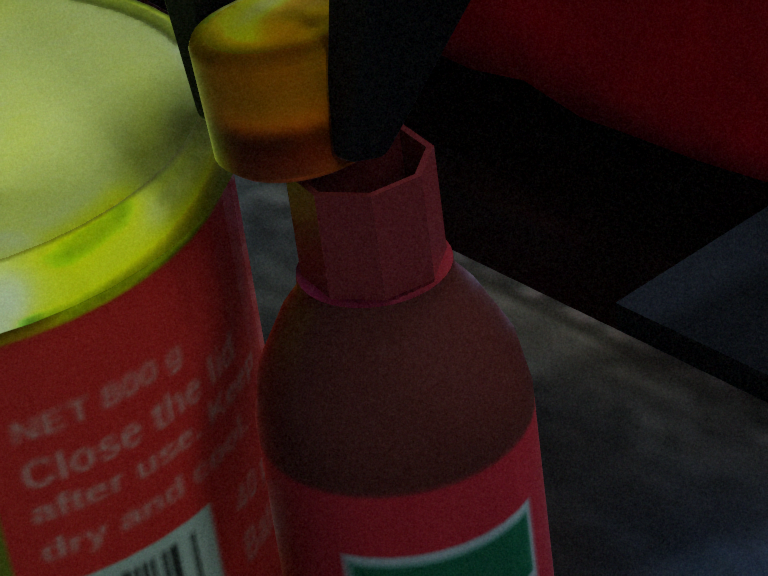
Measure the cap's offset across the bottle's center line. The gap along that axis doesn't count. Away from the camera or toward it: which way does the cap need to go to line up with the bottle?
toward
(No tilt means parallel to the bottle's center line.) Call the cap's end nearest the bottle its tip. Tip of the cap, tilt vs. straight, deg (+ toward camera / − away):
4°
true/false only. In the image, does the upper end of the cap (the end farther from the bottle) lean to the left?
true
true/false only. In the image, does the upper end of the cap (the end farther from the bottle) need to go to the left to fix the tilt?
false
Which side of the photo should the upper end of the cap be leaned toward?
The right.
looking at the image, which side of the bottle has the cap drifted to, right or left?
left
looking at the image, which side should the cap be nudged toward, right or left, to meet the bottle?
right
